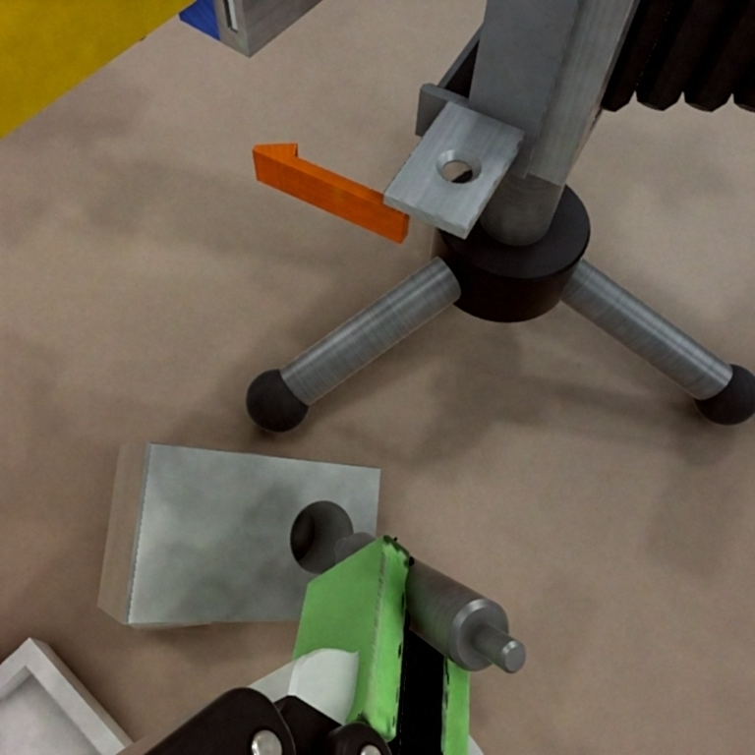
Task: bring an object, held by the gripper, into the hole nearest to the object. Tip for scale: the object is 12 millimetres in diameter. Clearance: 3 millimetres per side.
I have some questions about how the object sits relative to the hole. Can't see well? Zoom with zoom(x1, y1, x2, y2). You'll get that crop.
zoom(280, 420, 530, 670)
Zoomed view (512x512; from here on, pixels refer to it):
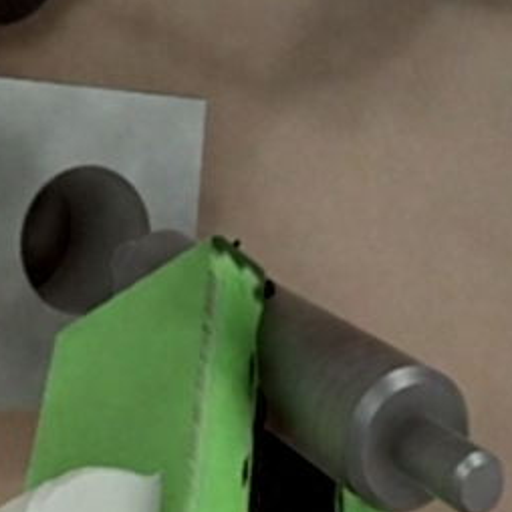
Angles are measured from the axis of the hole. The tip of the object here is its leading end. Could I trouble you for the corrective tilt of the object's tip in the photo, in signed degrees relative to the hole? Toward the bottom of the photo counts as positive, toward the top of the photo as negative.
+10°
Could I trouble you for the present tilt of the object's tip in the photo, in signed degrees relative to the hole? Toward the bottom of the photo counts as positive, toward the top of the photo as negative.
-10°
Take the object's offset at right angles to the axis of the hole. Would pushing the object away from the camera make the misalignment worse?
Yes
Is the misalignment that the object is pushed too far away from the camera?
Yes
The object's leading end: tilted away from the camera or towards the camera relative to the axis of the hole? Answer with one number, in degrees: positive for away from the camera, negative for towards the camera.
6
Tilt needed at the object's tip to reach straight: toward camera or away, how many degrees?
Toward, 6°
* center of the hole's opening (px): (87, 240)
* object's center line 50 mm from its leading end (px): (350, 403)
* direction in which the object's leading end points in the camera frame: [-0.42, -0.03, 0.90]
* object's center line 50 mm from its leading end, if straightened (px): (412, 309)
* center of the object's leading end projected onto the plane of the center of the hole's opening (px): (101, 256)
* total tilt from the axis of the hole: 11°
